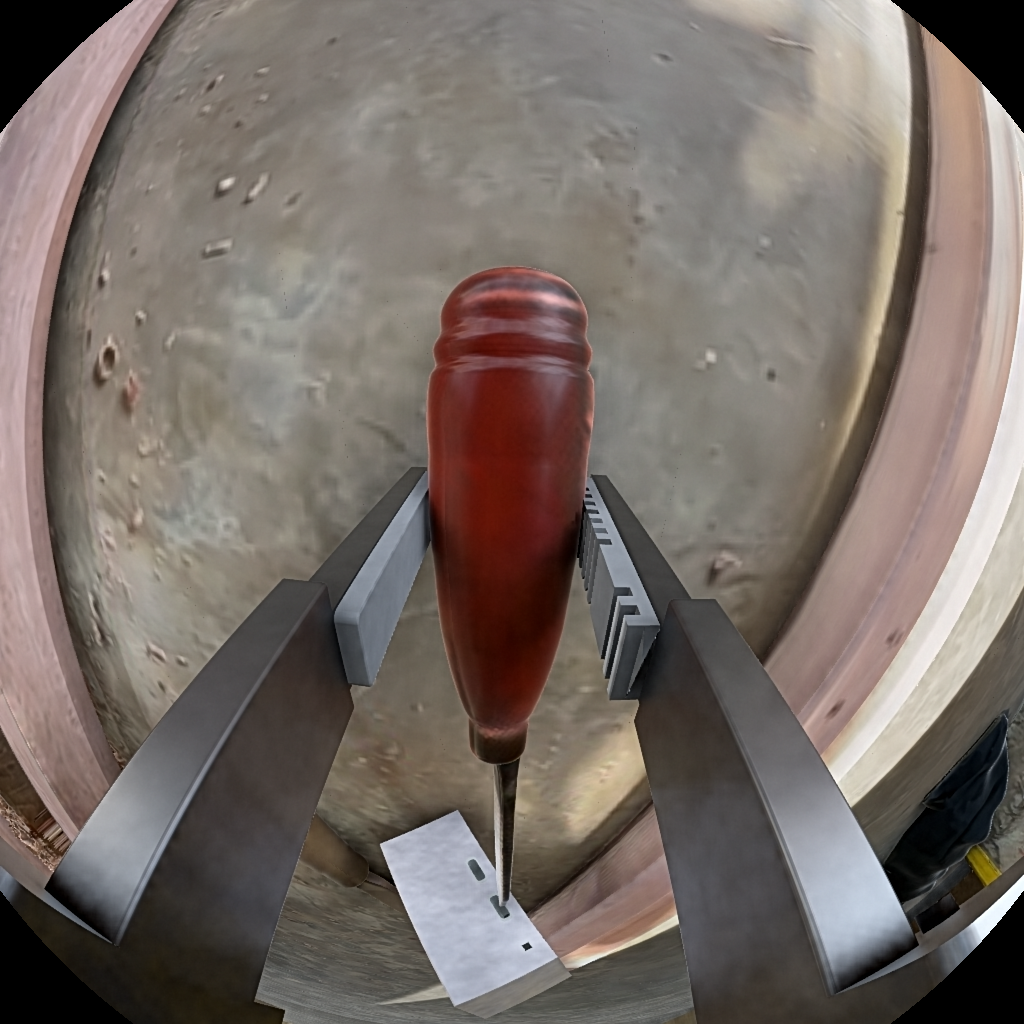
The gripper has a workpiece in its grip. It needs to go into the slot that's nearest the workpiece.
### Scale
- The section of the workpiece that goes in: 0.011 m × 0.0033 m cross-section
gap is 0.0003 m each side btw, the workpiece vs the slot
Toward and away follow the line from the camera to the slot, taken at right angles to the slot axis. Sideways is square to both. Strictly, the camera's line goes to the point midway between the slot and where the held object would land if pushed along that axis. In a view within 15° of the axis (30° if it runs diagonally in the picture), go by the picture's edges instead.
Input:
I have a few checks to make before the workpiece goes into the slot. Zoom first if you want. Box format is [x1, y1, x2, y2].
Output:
[430, 840, 530, 940]
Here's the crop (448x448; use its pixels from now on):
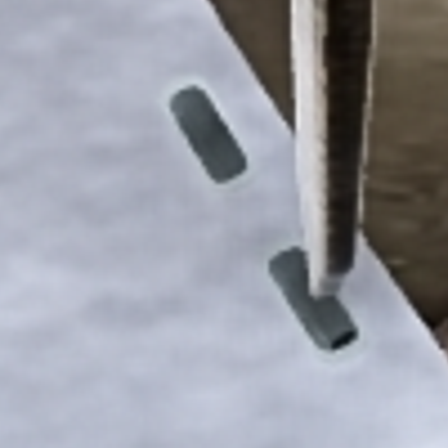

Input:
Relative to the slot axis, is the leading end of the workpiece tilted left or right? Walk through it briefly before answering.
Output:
Leading end at (325, 291)
30 mm back along its center line: (333, 121)
If it were straight, that would be at (231, 159)
The difference has a component of 105.1 px right
At about 13.21 px/mm, that's 105.1 / 13.21 = 8.0 mm
Its tail end leans asin(8.0 / 30) = 15° that way, so its leading end points left
So: Left

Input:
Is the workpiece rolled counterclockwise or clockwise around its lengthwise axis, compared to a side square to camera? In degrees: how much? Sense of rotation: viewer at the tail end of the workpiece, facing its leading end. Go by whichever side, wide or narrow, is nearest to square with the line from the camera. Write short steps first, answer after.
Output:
Across its leading end, its midline runs from (310, 293) to (340, 289)
Square to the camera, that would run from (310, 290) to (341, 292)
So it's rolled about 14° counterclockwise
So: Counterclockwise, 14°

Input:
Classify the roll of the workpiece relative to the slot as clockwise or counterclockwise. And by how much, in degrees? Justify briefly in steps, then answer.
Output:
Across its leading end, its midline runs from (310, 293) to (340, 289)
Matched to the slot, that would run from (312, 296) to (339, 286)
So it's rolled about 15° clockwise
So: Clockwise, 15°

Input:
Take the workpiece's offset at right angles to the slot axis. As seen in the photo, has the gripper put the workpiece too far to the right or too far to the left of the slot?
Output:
It has put it too far to the right.
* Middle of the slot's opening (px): (312, 299)
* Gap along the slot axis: 1.7 mm
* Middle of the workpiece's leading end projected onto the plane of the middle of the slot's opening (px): (330, 297)
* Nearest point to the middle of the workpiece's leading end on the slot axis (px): (307, 293)
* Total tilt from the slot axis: 15°
